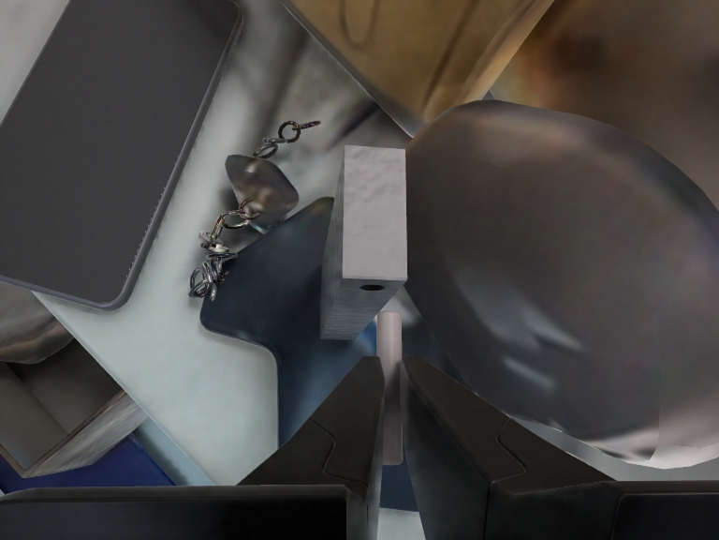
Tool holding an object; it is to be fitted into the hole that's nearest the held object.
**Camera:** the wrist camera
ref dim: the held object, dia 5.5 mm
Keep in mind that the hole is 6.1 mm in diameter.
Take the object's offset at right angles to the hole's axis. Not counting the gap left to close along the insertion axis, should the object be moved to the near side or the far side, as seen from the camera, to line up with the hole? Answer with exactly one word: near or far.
far

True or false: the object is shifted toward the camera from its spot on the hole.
True

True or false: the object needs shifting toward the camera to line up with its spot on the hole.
False

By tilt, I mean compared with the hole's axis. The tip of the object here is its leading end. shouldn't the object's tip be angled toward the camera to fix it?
no

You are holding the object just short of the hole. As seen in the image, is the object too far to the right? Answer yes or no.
Yes

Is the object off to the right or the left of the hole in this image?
The right

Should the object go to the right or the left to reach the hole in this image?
The left
